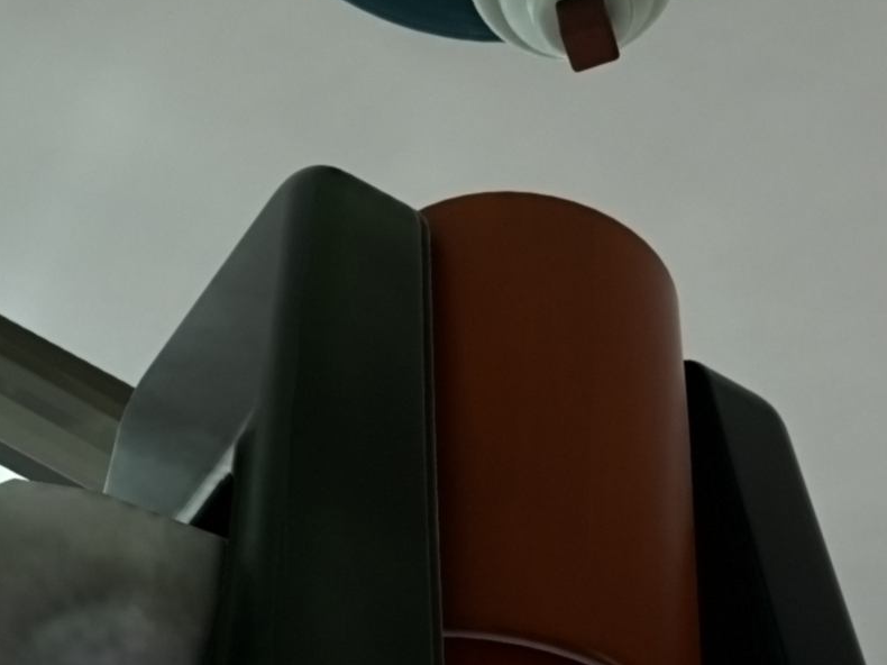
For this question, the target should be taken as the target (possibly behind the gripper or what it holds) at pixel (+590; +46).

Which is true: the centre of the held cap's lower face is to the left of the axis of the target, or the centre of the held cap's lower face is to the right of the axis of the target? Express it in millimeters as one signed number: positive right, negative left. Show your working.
Leading end at (517, 303), target at (590, 46)
Gap along the axis ≈ 26.8 mm
Pushed straight on, it lands at (502, 101)
Its miss has a component of 95.4 px left
Scale that way ≈ 13.76 px/mm
Offset = 95.4 / 13.76 = 6.9 mm
So: -6.9

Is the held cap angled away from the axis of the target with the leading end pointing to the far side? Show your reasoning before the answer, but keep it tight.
Leading end at (517, 303)
20 mm back along its center line: (487, 624)
If it were straight, that would be at (536, 553)
The difference has a component of 77.3 px to the far side
At about 16.62 px/mm, that's 77.3 / 16.62 = 4.7 mm
Its rear end leans asin(4.7 / 20) = 14° that way, so its leading end points to the near side
So: No

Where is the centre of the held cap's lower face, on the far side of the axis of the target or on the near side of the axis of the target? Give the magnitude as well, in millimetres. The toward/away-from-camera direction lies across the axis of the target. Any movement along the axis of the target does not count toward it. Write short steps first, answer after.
Leading end at (517, 303), target at (590, 46)
Gap along the axis ≈ 26.8 mm
Pushed straight on, it lands at (502, 101)
Its miss has a component of 41.4 px to the far side
Scale that way ≈ 12.46 px/mm
Offset = 41.4 / 12.46 = 3.3 mm
So: Far side, 3.3 mm

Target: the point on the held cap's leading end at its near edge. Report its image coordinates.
(490, 187)

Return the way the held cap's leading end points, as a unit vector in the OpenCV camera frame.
[0.12, -0.65, 0.75]

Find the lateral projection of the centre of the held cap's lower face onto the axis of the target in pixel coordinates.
(633, 237)
